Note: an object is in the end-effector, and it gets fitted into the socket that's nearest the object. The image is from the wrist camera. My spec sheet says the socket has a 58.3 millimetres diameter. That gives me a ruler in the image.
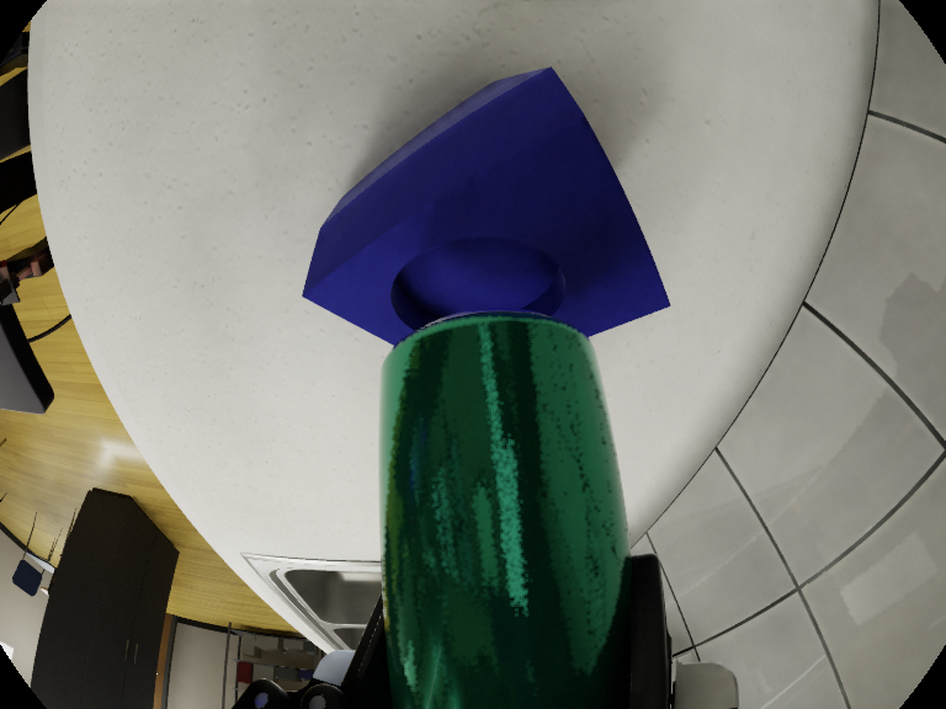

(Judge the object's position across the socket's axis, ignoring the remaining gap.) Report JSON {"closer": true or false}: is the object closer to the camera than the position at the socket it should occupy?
{"closer": true}
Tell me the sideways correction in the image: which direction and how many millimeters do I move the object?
Left, 1.3 mm
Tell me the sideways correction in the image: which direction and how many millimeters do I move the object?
Left, 1.3 mm
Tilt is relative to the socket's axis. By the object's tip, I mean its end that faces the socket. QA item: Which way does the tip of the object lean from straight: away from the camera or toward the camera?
The tip leans 2° toward the camera.
